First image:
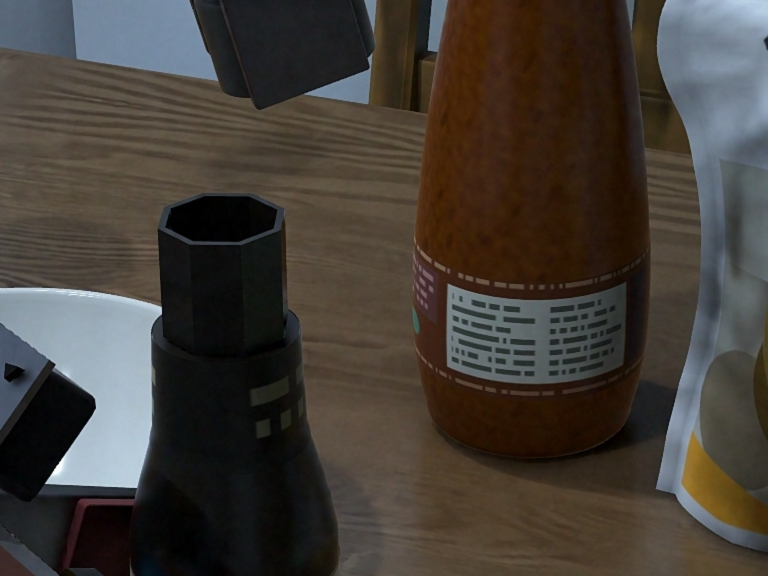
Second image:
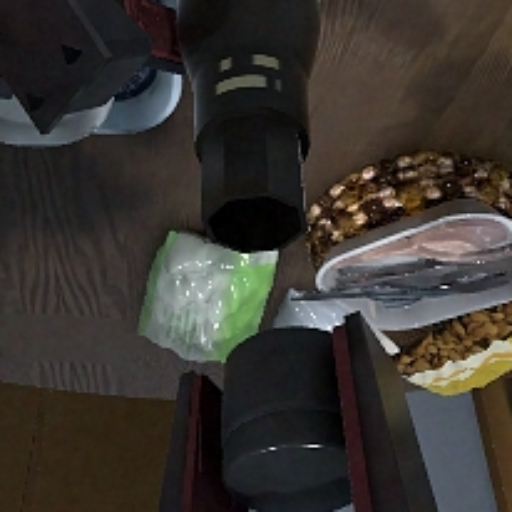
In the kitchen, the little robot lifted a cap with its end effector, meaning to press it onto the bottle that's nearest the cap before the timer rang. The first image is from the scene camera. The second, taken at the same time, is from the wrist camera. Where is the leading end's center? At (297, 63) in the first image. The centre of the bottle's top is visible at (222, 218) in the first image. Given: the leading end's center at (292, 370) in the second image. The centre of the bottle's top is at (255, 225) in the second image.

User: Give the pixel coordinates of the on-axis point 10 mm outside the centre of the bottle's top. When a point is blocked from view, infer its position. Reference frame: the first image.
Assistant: (220, 171)

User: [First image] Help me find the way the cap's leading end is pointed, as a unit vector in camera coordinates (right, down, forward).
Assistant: [0.26, 0.88, 0.40]

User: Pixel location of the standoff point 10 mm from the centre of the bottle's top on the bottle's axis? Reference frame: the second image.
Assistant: (256, 261)

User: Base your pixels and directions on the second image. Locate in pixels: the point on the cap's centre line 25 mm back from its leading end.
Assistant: (299, 476)

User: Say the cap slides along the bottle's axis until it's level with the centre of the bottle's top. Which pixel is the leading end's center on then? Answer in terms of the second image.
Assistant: (284, 256)

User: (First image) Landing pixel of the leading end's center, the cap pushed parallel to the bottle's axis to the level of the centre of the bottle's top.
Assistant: (301, 208)

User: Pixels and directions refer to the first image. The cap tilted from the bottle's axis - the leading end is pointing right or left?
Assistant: Right

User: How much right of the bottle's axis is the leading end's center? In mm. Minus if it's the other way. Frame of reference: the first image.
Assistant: 16

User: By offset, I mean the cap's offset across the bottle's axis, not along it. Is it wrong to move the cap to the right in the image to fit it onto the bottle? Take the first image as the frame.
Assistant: Yes

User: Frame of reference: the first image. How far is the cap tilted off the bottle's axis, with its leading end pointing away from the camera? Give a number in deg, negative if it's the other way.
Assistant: -3

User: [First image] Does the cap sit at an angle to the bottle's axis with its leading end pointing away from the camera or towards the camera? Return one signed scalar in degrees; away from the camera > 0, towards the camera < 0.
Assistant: -3

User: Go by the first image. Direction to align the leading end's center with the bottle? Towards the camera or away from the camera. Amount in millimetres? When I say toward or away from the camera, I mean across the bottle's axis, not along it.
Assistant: Towards, 3 mm

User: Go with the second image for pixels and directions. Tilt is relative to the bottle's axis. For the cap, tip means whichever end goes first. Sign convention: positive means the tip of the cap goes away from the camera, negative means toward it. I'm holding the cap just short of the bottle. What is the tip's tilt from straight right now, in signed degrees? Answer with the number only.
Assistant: 15

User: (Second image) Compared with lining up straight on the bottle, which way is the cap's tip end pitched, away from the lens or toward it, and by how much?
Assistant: Away from the lens, 15°
